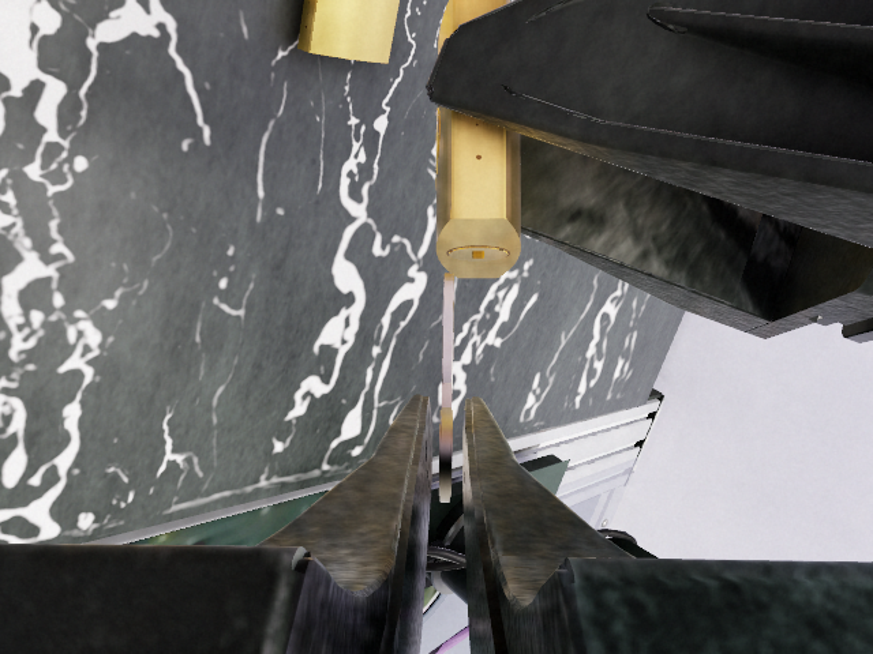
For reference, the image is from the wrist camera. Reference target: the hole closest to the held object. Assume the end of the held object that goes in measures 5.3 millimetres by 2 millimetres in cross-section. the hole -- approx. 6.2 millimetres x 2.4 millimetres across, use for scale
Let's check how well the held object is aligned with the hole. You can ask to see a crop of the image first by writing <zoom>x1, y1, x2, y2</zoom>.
<zoom>320, 200, 570, 450</zoom>
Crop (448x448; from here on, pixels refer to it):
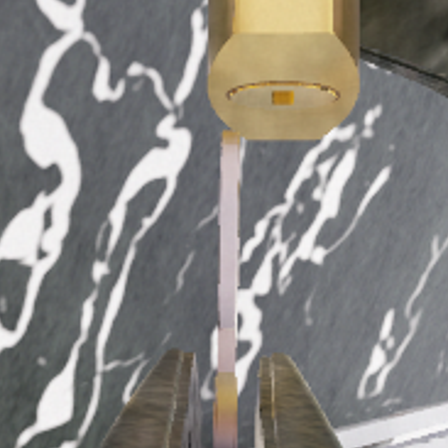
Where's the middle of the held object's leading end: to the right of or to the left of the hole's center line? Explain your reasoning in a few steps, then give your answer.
Leading end at (230, 132), hole at (282, 97)
Gap along the axis ≈ 3.6 mm
Pushed straight in, it lands at (231, 97)
Its miss has a component of 51.9 px to the left
Scale that way ≈ 9.6 px/mm
Offset = 51.9 / 9.6 = 5.4 mm
Final answer: left
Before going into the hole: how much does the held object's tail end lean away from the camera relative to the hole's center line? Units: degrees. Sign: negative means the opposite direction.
-1
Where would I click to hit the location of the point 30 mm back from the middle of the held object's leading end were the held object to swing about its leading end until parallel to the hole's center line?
(228, 423)
